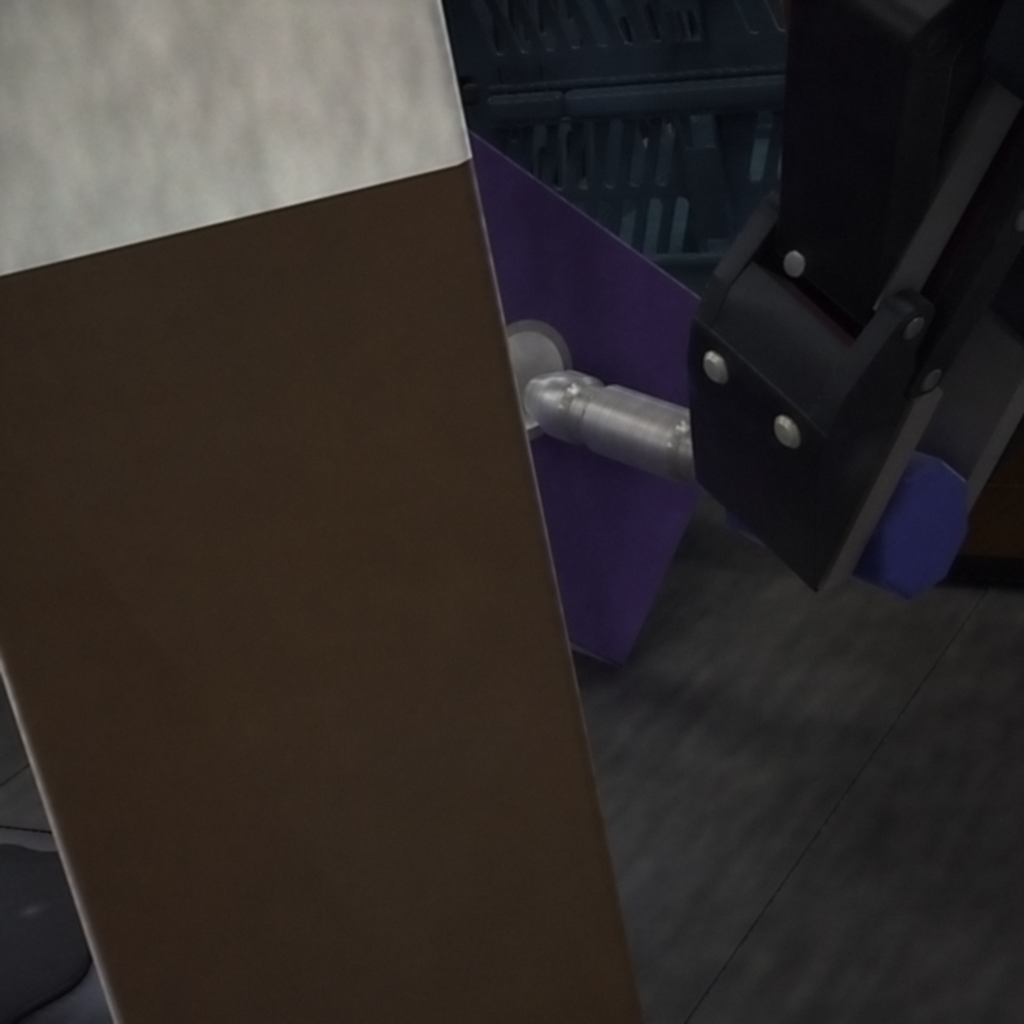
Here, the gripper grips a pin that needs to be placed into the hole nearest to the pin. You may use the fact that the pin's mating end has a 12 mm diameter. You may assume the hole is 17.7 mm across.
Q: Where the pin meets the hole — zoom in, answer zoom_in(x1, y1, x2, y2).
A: zoom_in(400, 280, 720, 600)
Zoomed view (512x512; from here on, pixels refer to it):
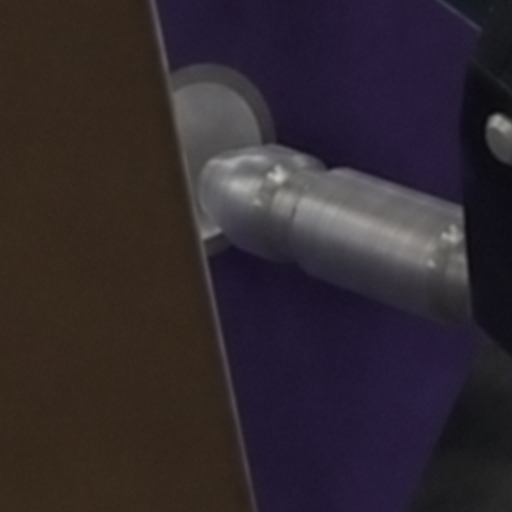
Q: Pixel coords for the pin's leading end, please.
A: [220, 183]
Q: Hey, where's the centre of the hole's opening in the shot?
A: [199, 161]
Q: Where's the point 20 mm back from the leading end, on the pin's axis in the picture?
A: [345, 227]
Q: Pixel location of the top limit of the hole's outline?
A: [218, 83]
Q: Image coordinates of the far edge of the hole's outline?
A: [259, 175]
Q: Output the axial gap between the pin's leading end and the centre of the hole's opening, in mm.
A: 3
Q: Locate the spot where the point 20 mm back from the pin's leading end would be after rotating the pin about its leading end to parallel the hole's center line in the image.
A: [336, 211]
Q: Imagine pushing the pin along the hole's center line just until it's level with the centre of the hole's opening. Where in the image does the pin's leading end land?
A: [201, 178]
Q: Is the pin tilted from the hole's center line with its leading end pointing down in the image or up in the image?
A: up
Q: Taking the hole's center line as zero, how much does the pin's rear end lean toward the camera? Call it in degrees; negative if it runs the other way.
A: -5.3
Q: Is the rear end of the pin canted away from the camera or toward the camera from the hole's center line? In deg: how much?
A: 5.3° away
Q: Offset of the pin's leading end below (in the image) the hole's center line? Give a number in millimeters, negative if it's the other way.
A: 2
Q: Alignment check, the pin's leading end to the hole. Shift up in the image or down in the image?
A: up
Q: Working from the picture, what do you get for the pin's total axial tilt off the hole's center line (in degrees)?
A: 6.8
